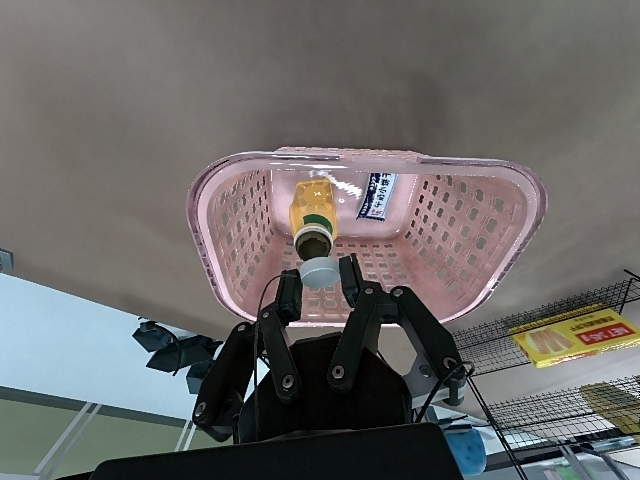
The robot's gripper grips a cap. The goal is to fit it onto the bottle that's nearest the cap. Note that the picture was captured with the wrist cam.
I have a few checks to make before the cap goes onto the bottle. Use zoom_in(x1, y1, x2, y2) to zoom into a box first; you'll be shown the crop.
zoom_in(270, 220, 370, 320)
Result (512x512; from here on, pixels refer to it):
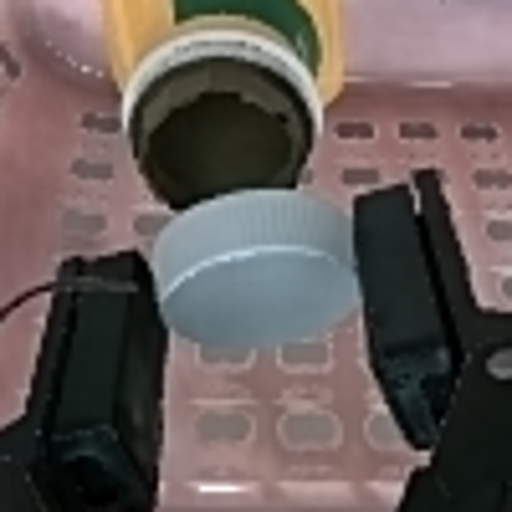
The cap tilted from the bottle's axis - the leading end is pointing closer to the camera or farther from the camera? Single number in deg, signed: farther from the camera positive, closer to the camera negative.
-18
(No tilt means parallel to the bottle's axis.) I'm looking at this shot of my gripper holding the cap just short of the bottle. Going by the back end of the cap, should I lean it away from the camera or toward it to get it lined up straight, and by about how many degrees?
Toward the camera, 18°
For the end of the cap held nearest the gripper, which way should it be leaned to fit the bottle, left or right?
left
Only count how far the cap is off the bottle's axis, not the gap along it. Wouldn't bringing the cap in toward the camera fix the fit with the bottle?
Yes
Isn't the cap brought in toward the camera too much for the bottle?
No
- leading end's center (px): [254, 245]
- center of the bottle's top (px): [220, 160]
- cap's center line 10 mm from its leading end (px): [260, 292]
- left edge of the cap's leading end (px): [152, 255]
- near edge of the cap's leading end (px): [259, 188]
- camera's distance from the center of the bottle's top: 20.7 cm
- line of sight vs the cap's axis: 59°
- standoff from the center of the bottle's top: 14.1 mm
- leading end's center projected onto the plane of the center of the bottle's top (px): [253, 199]
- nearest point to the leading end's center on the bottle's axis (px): [219, 205]
